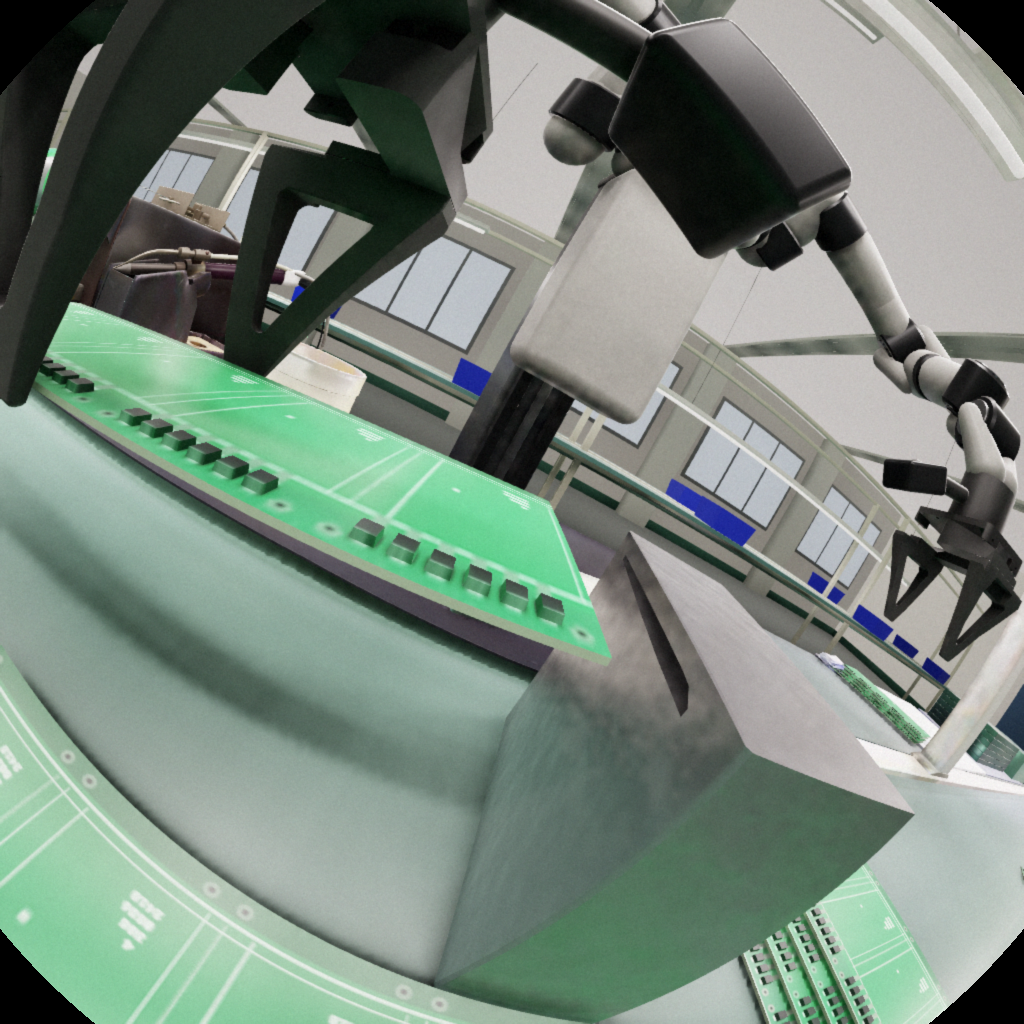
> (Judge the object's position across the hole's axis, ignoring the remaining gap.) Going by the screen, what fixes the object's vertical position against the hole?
Bring it lower
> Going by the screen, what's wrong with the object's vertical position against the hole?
It's high
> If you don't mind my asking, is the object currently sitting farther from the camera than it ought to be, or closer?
closer
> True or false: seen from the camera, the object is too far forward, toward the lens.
True
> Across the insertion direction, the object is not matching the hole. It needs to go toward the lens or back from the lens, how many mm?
Back from the lens, 6.6 mm.
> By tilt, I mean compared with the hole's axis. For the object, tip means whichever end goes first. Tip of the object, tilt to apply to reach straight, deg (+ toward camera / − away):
8.2°
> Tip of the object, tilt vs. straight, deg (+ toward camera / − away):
-8.2°
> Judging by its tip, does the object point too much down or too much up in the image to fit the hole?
up
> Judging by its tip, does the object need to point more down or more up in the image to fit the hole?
down
